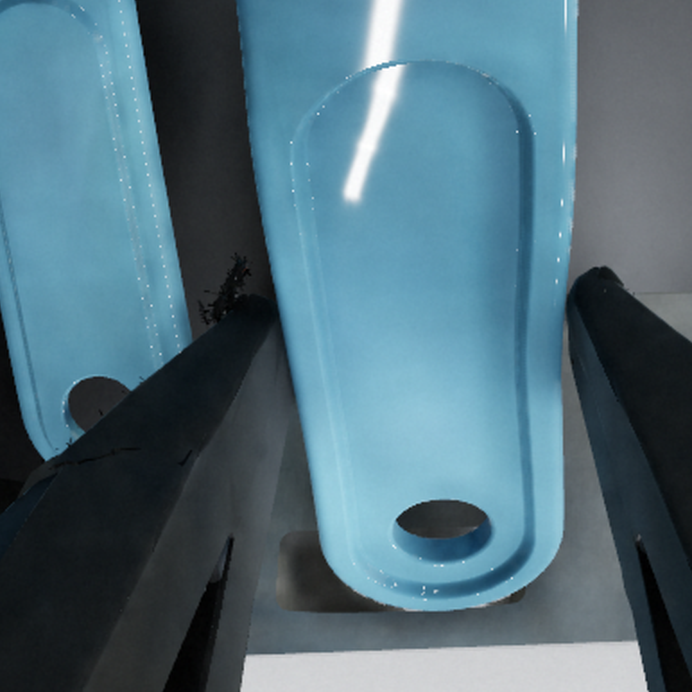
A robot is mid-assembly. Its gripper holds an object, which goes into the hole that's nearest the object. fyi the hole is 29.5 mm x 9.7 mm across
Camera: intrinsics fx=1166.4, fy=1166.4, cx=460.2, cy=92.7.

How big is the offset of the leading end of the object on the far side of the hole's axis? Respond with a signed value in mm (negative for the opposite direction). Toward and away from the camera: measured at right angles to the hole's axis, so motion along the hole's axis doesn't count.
-3
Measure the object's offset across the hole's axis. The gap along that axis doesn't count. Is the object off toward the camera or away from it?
toward
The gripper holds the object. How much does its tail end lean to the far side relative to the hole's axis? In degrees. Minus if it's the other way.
13.6
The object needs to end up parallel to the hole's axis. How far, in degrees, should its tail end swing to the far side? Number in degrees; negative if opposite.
-13.6
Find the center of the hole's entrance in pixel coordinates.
[401, 569]
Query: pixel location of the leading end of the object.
[443, 588]
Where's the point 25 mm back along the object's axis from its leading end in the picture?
[437, 454]
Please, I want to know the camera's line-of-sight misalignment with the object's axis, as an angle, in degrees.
31.1
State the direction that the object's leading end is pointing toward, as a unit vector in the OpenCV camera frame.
[0.01, 0.81, 0.59]
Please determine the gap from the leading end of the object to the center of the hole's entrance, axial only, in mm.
1
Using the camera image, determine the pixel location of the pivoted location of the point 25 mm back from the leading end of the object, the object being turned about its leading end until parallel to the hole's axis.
[441, 507]
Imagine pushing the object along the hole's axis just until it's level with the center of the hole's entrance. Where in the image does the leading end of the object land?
[443, 591]
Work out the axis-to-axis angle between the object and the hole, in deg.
13.6
